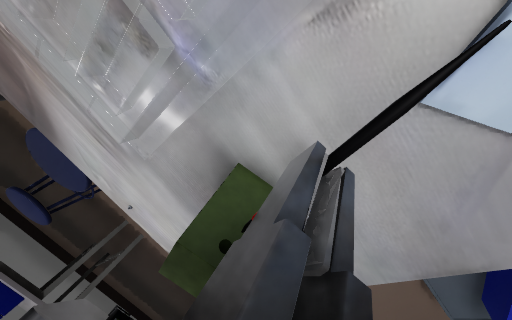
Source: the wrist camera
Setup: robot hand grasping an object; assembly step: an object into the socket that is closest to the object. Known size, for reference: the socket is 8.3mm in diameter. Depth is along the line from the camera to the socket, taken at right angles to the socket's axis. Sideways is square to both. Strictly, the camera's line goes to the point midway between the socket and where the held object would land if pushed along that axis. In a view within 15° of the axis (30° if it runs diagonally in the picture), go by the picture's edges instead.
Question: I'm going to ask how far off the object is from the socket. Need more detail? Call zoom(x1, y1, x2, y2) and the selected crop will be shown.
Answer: zoom(180, 200, 280, 300)
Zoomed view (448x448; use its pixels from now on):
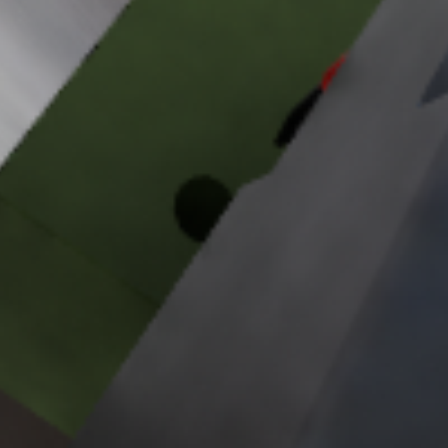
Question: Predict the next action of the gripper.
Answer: Swing the object's rear end 5° to the left and 7° toward the viewer, pivoting on its leading end. Move the object 4.7 mm toward the viewer. Then guide it straight in.
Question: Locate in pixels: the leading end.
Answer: [278, 142]
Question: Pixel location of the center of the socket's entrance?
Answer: [205, 209]
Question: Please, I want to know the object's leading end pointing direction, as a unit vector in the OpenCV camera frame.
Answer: [-0.60, 0.63, 0.50]
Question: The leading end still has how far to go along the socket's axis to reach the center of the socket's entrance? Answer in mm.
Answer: 13.1 mm
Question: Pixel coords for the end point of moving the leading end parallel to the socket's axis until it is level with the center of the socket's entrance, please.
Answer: [232, 188]
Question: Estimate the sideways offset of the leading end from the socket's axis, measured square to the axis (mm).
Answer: 4.7
